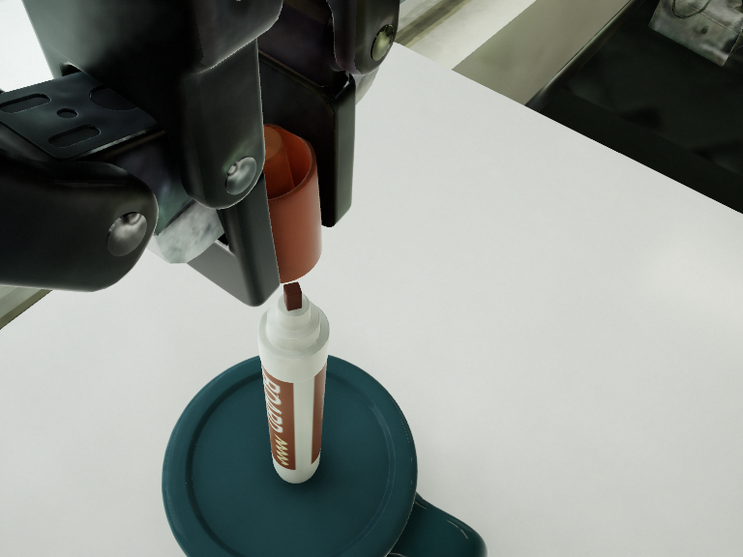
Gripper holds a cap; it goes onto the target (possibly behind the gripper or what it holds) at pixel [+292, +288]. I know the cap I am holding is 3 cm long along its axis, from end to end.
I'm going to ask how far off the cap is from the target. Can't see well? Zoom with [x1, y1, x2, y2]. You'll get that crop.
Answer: [170, 140, 360, 330]
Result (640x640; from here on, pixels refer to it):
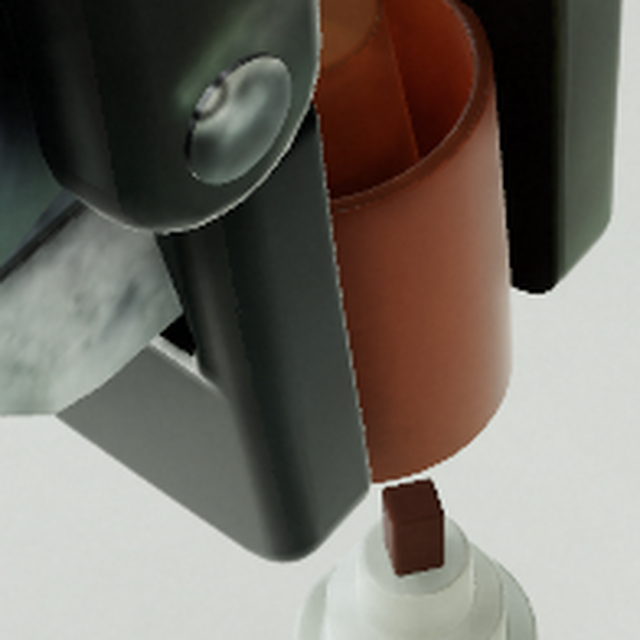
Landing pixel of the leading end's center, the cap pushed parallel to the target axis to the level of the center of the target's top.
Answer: x=373, y=475
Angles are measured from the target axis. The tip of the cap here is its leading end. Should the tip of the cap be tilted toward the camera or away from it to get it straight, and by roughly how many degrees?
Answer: Toward the camera, 2°
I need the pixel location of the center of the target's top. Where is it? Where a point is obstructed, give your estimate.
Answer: x=413, y=501
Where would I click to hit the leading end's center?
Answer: x=368, y=365
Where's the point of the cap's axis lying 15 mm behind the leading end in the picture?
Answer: x=333, y=208
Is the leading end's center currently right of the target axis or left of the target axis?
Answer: Left
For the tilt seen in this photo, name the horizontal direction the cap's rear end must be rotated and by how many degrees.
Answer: Right, 6°
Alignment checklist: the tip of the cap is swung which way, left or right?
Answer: right
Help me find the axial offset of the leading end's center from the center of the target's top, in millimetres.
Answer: 11.7 mm
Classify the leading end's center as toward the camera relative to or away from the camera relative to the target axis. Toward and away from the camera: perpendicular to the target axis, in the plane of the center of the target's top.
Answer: Away
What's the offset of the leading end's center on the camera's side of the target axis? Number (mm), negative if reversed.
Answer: -2.2
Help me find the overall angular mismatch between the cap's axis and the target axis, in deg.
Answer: 6°
